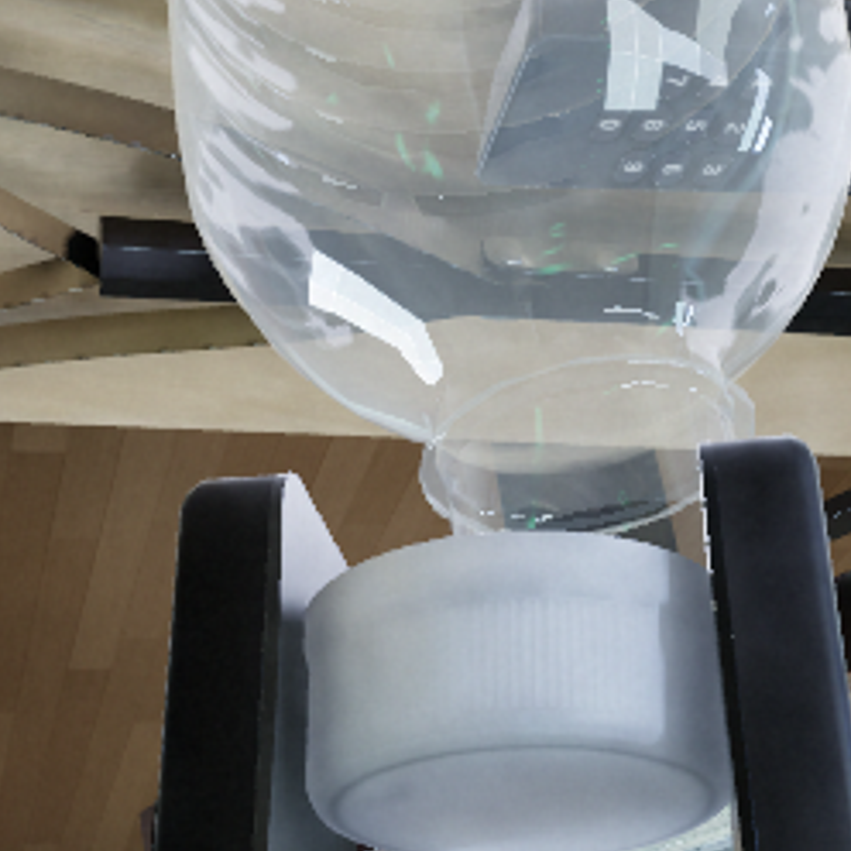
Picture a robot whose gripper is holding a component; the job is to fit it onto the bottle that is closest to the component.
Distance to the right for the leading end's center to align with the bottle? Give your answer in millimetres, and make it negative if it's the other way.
7.1
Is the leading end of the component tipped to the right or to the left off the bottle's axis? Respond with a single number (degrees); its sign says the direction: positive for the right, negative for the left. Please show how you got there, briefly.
Leading end at [520, 625]
10 mm back along its center line: [525, 774]
If it were straight, that would be at [545, 771]
The difference has a component of 20.1 px to the left
At about 16.11 px/mm, that's 20.1 / 16.11 = 1.2 mm
Its back end leans asin(1.2 / 10) = 7° that way, so its leading end points to the right
Final answer: 7
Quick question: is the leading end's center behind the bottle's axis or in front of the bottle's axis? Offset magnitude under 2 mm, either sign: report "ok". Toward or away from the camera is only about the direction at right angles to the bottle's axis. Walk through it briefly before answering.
Leading end at [520, 625], bottle at [590, 467]
Gap along the axis ≈ 20.5 mm
Pushed straight on, it lands at [476, 365]
Its miss has a component of 120.8 px toward the viewer
Scale that way ≈ 6.77 px/mm
Offset = 120.8 / 6.77 = 17.8 mm
Final answer: in front
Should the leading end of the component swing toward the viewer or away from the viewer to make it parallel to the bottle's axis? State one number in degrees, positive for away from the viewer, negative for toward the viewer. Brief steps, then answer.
If it were straight, the component would be seen about 66° from end-on
It's seen about 67° from end-on
Its back end leans 67 - 66 = 1° away from the viewer, so its leading end points toward the viewer
Final answer: 1
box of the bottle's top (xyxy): [421, 372, 757, 548]
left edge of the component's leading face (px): [305, 640]
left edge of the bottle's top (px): [421, 498]
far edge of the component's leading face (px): [540, 702]
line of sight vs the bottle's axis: 61 degrees
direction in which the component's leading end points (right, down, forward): [-0.03, -0.86, 0.51]
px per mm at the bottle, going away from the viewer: 6.0
